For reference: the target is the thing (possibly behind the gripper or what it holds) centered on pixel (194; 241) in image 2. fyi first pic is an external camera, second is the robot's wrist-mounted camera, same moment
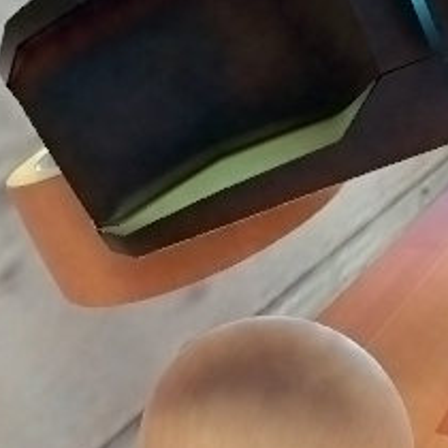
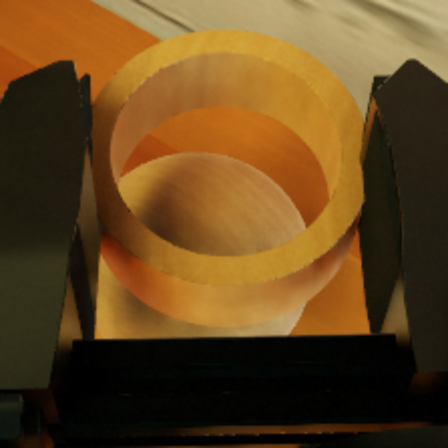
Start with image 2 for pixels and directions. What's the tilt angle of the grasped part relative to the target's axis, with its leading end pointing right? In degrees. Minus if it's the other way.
+1

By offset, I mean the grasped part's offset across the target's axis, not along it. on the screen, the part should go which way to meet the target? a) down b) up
a

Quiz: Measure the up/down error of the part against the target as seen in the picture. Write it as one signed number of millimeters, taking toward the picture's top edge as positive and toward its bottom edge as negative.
+4 mm

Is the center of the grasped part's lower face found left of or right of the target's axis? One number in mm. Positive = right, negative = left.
+4

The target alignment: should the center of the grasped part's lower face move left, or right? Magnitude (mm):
left, 4 mm

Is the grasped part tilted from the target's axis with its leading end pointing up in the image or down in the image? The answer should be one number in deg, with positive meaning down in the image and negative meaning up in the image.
+13

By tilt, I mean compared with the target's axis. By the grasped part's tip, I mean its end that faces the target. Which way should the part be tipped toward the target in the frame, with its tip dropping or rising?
rising

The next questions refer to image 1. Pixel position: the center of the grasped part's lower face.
(201, 216)

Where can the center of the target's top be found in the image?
(249, 337)

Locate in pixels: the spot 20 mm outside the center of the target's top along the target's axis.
(222, 194)

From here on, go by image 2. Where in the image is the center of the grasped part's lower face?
(223, 197)

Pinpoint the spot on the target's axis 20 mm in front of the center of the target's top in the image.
(196, 216)

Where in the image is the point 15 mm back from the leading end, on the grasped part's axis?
(225, 150)

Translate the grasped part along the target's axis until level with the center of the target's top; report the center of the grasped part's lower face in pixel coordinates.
(219, 219)

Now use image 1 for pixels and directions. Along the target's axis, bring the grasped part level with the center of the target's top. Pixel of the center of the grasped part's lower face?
(224, 326)

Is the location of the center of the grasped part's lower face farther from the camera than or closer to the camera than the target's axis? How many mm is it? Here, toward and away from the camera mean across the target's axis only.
farther, 5 mm

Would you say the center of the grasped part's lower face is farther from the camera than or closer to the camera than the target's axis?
farther
